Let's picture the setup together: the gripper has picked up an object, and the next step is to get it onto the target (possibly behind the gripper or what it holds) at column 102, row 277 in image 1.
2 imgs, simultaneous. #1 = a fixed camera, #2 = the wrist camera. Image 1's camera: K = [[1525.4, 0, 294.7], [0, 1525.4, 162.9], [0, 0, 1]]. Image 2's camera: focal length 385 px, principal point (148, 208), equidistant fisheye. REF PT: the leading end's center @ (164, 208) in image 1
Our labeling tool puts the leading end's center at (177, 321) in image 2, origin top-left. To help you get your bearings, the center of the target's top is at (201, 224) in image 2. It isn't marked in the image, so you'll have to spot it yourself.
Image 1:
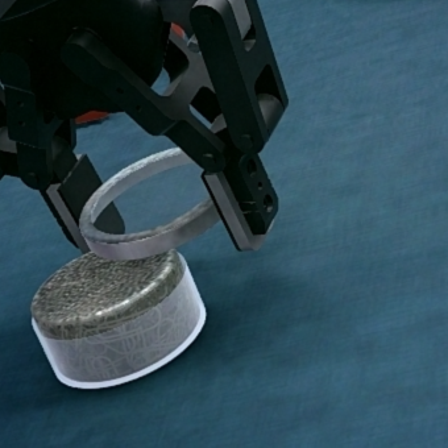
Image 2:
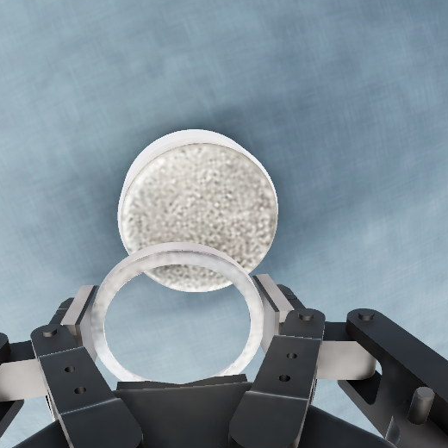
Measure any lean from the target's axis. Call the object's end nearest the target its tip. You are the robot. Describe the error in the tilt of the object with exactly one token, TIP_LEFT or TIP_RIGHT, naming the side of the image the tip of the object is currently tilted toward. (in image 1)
TIP_RIGHT
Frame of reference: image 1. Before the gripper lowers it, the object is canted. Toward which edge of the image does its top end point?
Left
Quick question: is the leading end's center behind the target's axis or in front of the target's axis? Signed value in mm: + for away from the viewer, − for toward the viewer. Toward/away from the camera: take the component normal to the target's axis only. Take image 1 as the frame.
20.3
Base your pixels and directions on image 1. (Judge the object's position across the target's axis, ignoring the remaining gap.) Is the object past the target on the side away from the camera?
Yes
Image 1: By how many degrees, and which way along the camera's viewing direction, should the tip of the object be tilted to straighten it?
4.5° toward the camera
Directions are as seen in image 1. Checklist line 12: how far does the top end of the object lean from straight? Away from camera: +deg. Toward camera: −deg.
-4.5°
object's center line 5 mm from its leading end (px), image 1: (159, 197)
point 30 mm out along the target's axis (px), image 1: (70, 206)
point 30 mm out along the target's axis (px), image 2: (214, 263)
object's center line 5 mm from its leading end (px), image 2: (177, 328)
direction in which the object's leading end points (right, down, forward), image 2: [0.03, -0.24, 0.97]
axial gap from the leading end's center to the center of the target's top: 6.6 mm
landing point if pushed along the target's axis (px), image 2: (176, 311)
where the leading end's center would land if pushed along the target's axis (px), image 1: (170, 223)
